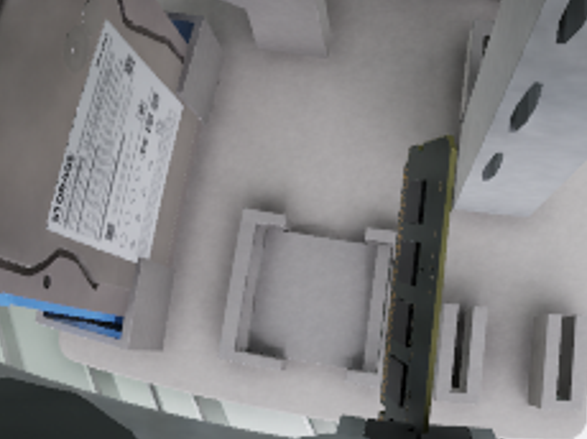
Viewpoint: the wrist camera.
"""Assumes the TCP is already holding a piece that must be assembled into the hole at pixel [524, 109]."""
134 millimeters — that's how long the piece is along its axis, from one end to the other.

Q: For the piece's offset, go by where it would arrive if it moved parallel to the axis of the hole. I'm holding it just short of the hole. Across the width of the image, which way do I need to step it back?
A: To the right.

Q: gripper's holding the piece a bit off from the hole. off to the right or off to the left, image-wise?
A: to the left

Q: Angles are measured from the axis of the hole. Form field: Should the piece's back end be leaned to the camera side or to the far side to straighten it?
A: The back end should be leaned 9° to the camera side.

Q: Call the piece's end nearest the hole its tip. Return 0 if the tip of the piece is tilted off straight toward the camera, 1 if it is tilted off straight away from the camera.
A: 0

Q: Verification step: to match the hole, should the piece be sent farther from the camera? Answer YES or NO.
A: YES

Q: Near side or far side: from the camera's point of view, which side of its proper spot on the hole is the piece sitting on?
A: Near side

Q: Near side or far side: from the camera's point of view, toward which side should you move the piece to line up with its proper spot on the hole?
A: Far side
